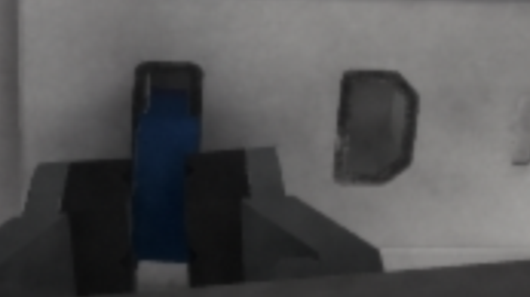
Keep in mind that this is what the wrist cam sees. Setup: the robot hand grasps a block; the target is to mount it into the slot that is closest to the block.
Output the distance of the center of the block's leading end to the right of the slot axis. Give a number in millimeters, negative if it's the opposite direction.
0
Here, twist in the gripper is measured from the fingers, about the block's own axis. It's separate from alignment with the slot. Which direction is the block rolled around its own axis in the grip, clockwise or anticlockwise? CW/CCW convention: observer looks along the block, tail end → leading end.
clockwise
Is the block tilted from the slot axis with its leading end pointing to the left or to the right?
left
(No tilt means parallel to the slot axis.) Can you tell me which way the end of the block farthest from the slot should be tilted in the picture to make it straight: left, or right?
Left
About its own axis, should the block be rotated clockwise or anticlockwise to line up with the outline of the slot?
anticlockwise
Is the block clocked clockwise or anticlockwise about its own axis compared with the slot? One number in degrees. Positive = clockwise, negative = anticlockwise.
5
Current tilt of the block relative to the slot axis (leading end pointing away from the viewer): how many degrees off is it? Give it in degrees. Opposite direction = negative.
-5
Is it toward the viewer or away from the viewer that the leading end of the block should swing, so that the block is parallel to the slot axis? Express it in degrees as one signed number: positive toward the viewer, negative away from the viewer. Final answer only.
-5
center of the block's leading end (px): [163, 131]
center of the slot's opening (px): [166, 123]
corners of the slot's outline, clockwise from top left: [145, 73], [190, 74], [186, 172], [143, 172]
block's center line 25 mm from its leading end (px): [160, 228]
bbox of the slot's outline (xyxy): [143, 73, 190, 172]
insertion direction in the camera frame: [-0.11, -0.33, 0.94]
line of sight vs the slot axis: 30 degrees
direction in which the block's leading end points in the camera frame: [-0.13, -0.42, 0.90]
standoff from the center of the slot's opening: 2 mm
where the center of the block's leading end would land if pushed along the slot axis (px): [163, 124]
